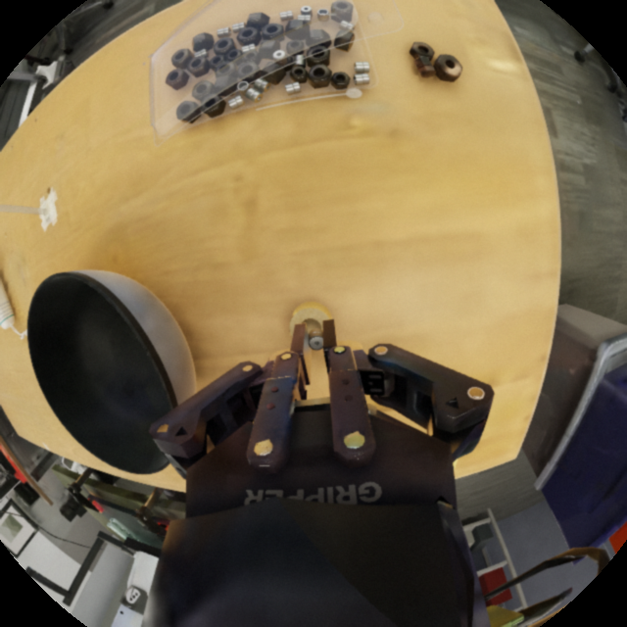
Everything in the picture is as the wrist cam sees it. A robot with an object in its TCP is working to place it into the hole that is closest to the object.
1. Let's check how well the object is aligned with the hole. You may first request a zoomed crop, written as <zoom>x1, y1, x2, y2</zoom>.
<zoom>270, 280, 370, 380</zoom>
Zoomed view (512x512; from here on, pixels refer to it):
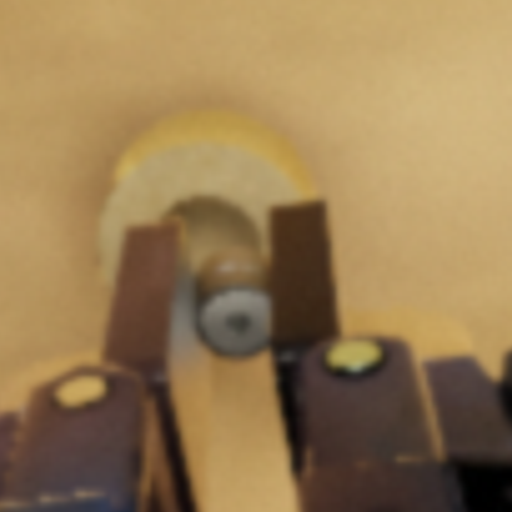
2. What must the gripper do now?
Tilt the object's tail end 3.7 deg to the left and 3.3 deg nearer to the camera, pivoting on its leading end. Shift the object 4.7 mm to the left and 5.1 mm further from the camera. Then push it straight in.
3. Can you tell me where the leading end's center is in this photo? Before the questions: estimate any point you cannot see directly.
(237, 283)
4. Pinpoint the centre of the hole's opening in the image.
(206, 247)
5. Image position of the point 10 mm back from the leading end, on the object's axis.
(238, 322)
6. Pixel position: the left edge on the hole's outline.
(152, 239)
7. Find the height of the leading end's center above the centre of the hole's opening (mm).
22.8
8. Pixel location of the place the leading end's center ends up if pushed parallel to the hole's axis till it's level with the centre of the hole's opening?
(244, 217)
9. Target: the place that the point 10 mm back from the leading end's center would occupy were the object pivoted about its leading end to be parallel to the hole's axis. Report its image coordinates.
(233, 317)
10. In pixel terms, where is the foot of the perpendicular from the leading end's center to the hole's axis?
(194, 315)
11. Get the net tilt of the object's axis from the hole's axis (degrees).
5.0
